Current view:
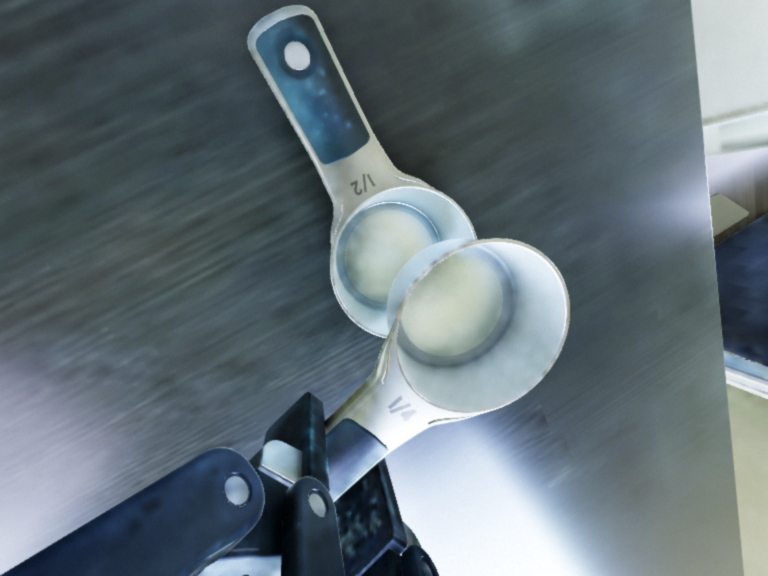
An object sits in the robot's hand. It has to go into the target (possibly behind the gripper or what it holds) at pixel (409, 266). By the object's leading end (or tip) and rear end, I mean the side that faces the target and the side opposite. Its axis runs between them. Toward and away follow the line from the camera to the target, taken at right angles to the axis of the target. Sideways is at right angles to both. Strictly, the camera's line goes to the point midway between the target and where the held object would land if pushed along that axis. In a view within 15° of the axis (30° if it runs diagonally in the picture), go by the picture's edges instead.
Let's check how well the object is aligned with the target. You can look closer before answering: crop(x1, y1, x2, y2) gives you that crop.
crop(210, 100, 560, 450)
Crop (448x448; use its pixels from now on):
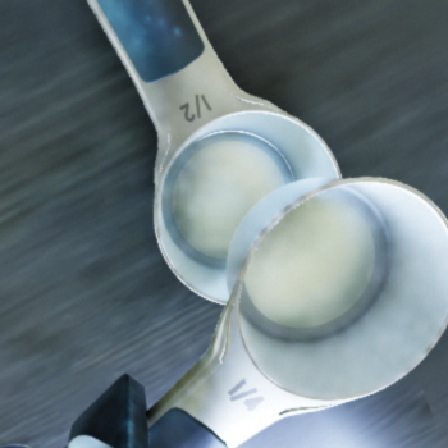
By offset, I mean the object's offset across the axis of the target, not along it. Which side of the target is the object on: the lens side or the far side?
the far side
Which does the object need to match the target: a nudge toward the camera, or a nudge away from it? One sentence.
It needs a nudge toward the camera.
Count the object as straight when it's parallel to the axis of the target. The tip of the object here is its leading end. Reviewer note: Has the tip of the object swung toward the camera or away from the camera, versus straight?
The tip has swung 2° away from the camera.
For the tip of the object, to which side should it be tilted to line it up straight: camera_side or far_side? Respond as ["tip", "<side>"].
["tip", "camera_side"]
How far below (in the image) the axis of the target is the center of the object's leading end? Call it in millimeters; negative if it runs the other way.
+5.9
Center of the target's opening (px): (255, 213)
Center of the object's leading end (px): (310, 264)
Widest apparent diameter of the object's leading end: 174 px
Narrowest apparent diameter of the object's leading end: 152 px
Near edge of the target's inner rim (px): (169, 164)
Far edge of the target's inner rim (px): (327, 254)
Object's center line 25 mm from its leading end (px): (350, 298)
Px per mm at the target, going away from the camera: 2.6
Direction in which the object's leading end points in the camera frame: [-0.17, -0.27, 0.95]
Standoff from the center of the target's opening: 25.9 mm
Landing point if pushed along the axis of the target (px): (278, 244)
